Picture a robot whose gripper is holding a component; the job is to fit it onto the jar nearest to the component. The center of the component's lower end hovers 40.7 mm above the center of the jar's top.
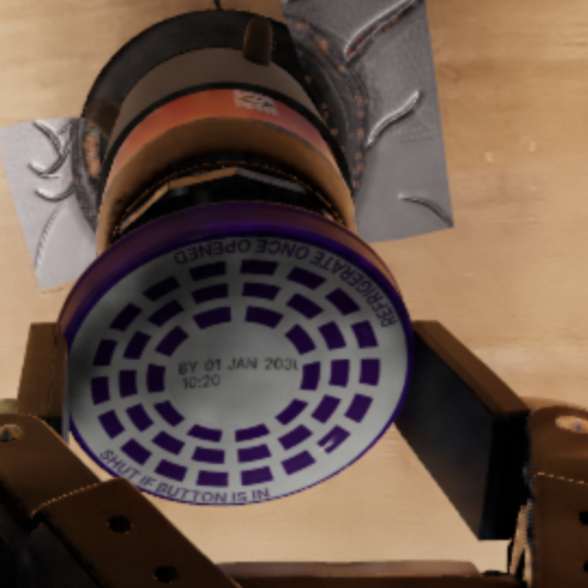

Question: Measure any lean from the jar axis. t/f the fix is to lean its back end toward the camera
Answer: true
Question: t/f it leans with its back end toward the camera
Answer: false
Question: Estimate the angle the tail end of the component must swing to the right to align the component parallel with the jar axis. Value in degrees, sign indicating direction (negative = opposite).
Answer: -6
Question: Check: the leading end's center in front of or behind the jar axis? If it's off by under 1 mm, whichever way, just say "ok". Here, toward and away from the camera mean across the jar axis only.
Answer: In front
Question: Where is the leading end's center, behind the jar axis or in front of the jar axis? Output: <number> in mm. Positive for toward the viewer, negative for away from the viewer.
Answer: 7.1
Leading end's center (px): (227, 353)
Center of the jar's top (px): (229, 296)
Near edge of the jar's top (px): (218, 175)
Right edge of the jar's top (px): (361, 286)
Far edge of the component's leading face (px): (236, 478)
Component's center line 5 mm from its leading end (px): (231, 370)
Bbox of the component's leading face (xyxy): [52, 199, 405, 478]
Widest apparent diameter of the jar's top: 258 px
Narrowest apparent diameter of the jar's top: 228 px
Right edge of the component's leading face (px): (405, 329)
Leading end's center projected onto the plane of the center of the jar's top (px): (220, 269)
